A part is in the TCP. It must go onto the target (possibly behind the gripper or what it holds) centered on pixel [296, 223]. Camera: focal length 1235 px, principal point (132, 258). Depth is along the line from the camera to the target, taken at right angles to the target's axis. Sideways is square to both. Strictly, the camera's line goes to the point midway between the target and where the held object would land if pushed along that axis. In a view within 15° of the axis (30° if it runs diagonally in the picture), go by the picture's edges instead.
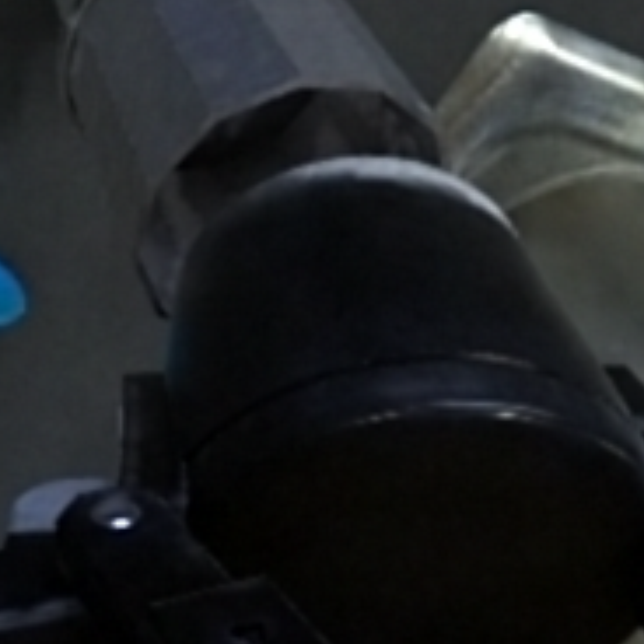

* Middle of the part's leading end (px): (345, 296)
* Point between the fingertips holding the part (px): (363, 425)
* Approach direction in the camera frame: [-0.23, -0.61, 0.76]
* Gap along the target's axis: 8.6 mm
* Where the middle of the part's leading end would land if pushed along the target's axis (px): (325, 260)
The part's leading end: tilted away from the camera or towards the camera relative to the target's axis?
Away
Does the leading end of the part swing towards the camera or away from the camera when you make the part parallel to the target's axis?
Towards
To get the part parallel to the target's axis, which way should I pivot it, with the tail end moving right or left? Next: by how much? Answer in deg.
Right, 11°
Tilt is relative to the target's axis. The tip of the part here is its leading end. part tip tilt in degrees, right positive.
11
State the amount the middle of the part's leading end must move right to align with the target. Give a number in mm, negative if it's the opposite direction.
-1.0
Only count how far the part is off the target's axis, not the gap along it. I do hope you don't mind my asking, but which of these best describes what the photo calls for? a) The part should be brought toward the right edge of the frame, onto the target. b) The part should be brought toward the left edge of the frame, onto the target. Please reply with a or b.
b
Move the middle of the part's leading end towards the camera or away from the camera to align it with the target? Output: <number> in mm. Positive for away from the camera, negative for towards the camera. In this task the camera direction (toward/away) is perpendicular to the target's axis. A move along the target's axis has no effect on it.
-9.4
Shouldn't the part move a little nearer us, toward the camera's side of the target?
Yes
